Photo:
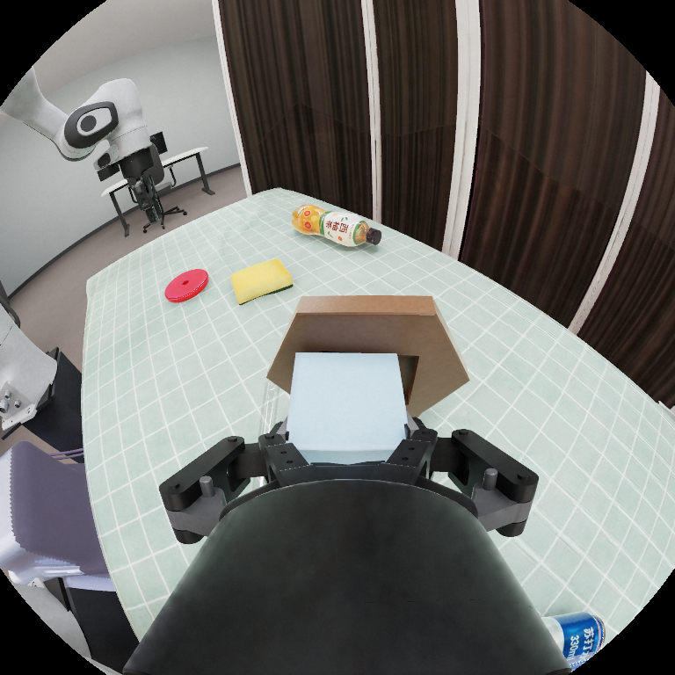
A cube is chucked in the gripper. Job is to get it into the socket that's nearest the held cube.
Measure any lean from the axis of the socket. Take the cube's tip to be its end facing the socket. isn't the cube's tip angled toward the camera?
no
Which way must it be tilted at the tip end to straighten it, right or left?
right
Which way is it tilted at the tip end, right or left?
left
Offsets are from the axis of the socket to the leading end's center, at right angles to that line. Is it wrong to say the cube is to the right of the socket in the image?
Yes
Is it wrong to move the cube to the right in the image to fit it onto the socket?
No
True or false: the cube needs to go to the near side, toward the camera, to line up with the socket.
False
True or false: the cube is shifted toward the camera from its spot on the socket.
True
